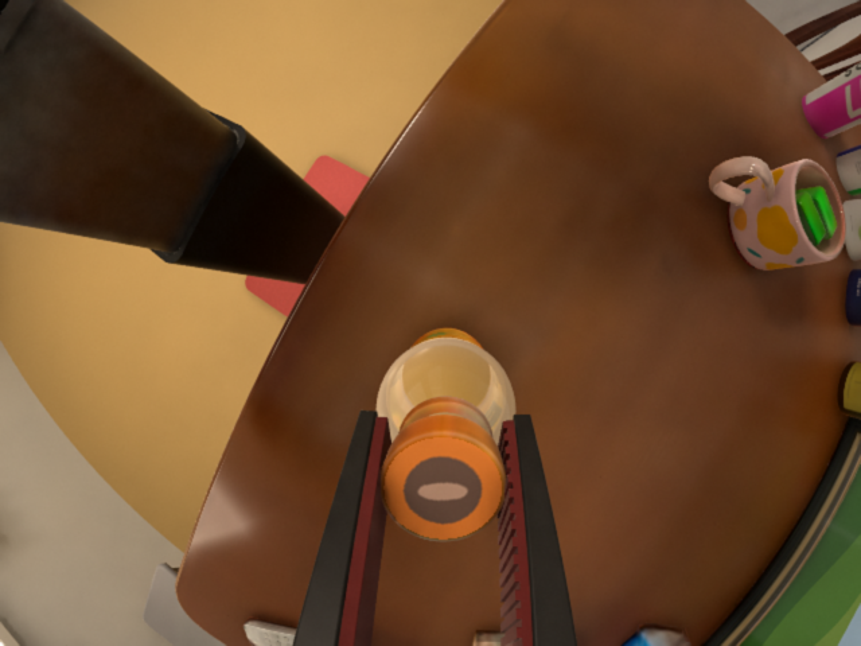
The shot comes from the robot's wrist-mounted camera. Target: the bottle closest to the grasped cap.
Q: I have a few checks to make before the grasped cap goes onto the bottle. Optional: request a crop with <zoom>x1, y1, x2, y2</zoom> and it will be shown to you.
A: <zoom>380, 330, 610, 560</zoom>
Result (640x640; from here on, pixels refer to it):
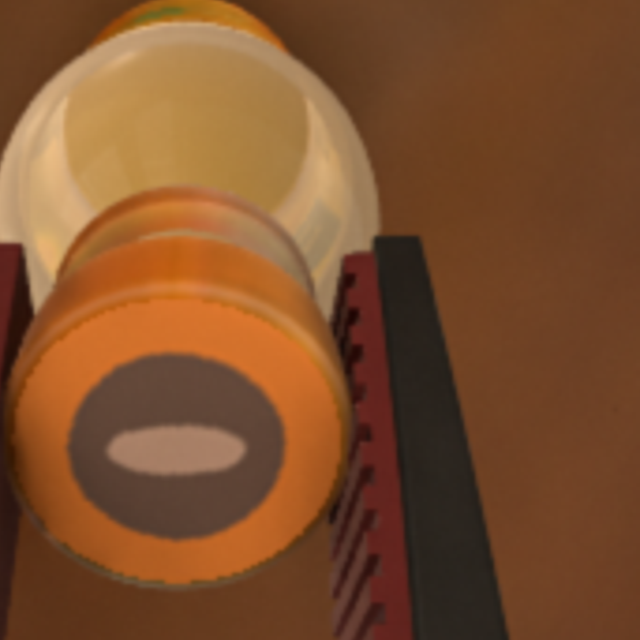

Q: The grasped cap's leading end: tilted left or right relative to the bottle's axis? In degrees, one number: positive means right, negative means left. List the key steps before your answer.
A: Leading end at [179, 388]
10 mm back along its center line: [177, 432]
If it were straight, that would be at [178, 431]
The difference has a component of 1.2 px left
At about 10.98 px/mm, that's 1.2 / 10.98 = 0.1 mm
Its back end leans asin(0.1 / 10) = 1° that way, so its leading end points right
Final answer: 1

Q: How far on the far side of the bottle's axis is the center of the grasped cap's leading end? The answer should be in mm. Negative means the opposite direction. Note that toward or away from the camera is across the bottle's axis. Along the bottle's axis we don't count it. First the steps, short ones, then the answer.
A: Leading end at [179, 388], bottle at [183, 328]
Gap along the axis ≈ 28.8 mm
Pushed straight on, it lands at [181, 296]
Its miss has a component of 31.4 px toward the camera
Scale that way ≈ 7.38 px/mm
Offset = 31.4 / 7.38 = 4.3 mm
Final answer: -4.3

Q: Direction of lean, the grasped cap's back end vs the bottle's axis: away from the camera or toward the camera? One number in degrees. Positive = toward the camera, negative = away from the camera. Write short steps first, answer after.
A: If it were straight, the grasped cap would be seen about 24° from end-on
It's seen about 24° from end-on
Its back end leans 24 - 24 = 0°
Final answer: 0
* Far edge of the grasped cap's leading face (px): [177, 524]
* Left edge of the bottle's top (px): [52, 325]
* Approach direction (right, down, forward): [0.04, -0.04, 1.00]
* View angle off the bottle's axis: 21°
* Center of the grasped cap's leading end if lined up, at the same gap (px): [182, 425]
